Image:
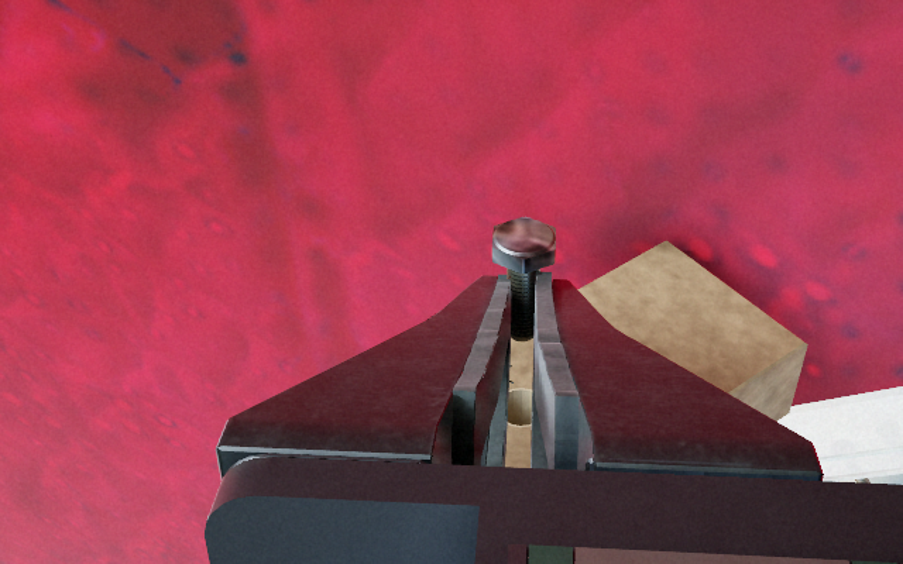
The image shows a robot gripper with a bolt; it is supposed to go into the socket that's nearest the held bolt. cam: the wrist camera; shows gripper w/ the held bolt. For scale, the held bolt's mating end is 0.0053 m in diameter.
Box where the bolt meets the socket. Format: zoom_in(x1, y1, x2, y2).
zoom_in(390, 210, 720, 540)
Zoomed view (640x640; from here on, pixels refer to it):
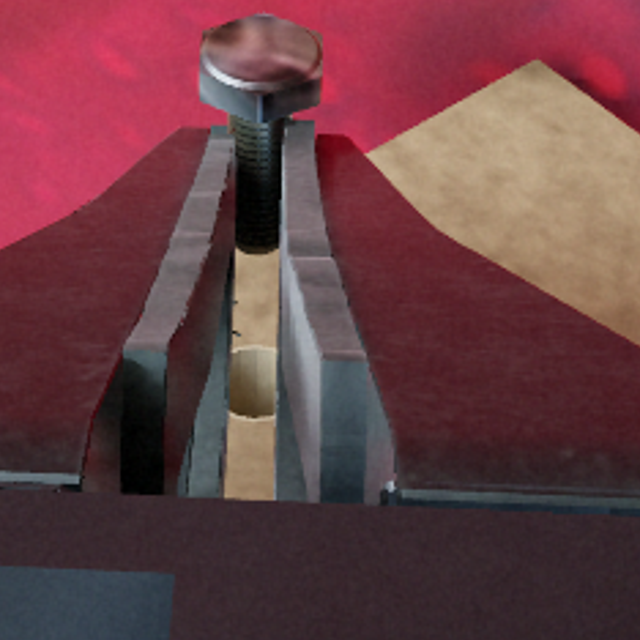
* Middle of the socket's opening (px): (254, 382)
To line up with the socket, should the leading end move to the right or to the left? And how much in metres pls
Left, 0.0001 m
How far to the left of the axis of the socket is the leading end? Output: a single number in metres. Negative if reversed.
-0.0001
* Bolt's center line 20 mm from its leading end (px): (261, 51)
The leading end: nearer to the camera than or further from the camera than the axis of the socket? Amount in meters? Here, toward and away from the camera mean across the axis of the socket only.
Nearer, 0.0025 m
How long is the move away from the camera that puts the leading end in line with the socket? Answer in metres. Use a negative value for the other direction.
0.0025
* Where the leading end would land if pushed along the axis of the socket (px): (256, 403)
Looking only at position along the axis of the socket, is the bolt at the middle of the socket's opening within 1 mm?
No
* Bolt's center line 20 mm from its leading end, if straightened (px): (258, 64)
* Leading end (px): (257, 238)
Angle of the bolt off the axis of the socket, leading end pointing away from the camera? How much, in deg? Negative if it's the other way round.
-4
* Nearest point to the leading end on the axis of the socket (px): (255, 217)
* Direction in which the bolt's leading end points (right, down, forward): [0.02, 0.78, 0.63]
